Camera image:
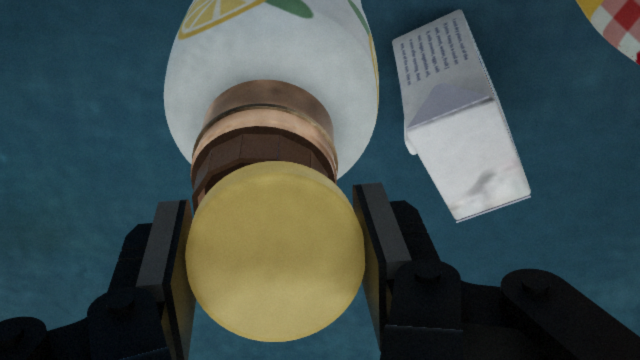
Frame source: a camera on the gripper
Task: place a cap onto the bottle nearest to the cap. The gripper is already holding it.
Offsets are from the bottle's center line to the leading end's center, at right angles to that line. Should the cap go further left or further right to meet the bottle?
left

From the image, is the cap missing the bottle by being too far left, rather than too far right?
No

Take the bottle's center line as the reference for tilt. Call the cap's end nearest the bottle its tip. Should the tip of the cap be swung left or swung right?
It should be swung right.

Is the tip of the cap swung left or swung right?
It's swung left.

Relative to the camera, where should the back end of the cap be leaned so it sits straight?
Away from the camera
